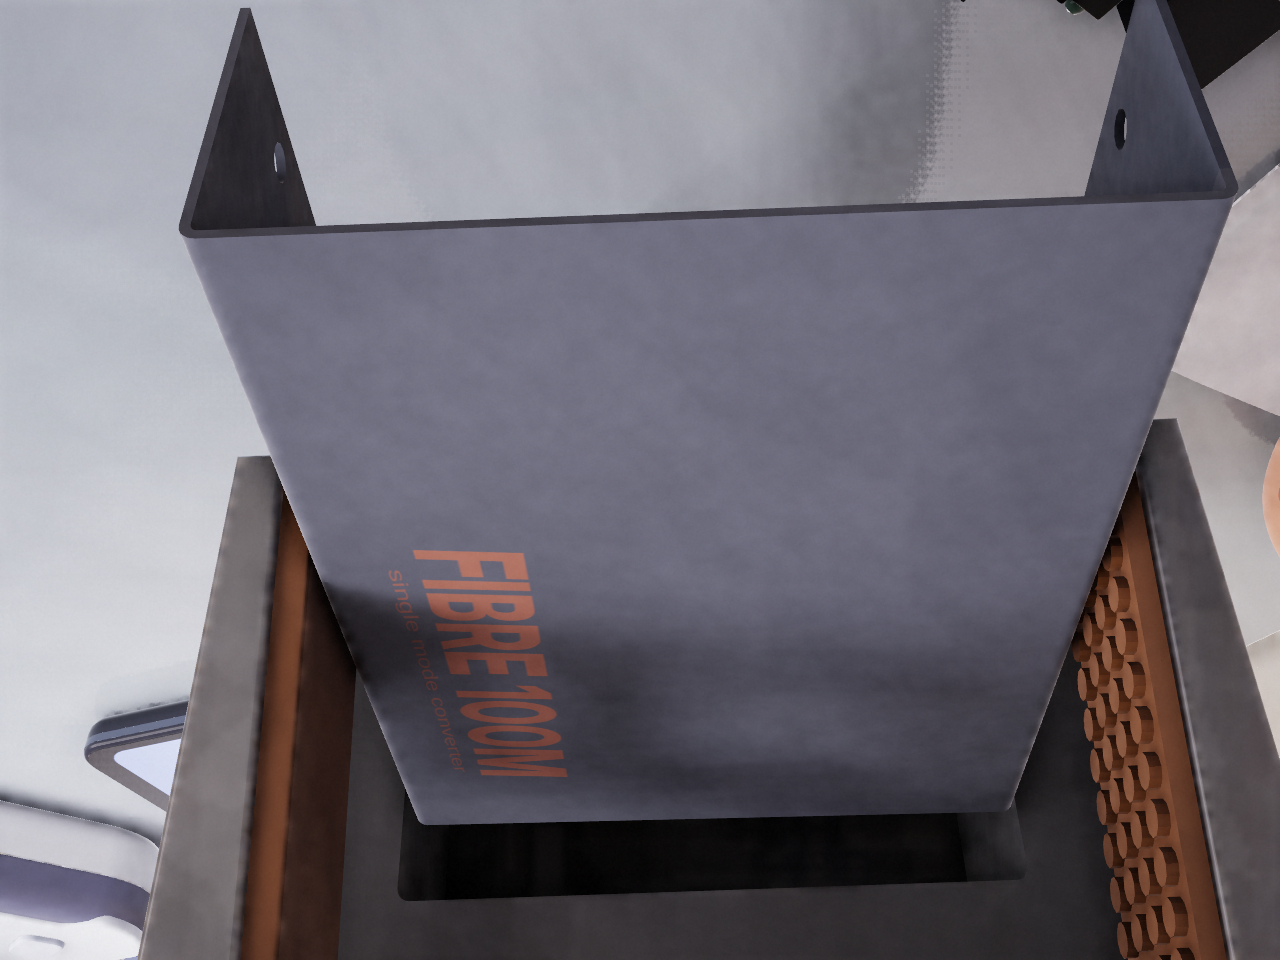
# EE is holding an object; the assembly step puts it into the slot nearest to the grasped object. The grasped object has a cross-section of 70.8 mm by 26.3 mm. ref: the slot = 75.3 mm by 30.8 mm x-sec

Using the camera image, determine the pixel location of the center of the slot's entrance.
(705, 770)
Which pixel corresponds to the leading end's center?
(708, 719)
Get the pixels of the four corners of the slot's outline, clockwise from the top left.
(414, 672), (986, 651), (1029, 879), (396, 901)
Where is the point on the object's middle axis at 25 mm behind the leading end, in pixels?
(706, 611)
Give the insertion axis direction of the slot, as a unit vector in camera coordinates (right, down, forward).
[0.03, 0.59, 0.81]
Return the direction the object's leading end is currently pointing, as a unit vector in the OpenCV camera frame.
[0.05, 0.61, 0.79]
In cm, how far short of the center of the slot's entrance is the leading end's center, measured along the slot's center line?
0.51 cm
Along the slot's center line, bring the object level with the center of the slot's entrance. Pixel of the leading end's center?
(708, 737)
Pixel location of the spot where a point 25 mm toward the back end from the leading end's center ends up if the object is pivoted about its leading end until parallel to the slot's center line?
(710, 616)
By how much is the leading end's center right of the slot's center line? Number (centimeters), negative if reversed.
0.03
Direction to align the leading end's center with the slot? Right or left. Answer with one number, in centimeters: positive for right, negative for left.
-0.03
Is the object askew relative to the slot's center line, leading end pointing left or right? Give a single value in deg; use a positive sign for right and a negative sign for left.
1
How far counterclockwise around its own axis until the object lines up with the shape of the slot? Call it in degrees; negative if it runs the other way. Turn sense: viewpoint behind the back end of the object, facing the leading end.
1
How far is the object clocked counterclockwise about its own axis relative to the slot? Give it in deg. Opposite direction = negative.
-1
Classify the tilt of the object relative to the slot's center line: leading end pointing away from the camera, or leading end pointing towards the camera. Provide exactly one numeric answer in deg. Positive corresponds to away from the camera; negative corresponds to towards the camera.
-1
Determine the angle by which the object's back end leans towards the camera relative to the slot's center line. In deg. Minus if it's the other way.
-1
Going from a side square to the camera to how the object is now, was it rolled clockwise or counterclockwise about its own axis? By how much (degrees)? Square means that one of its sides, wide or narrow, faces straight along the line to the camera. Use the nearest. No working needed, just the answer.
1° counterclockwise
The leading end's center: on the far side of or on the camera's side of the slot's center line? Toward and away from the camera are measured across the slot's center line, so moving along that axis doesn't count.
far side
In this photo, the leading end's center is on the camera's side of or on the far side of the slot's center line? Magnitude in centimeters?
0.45 cm to the far side
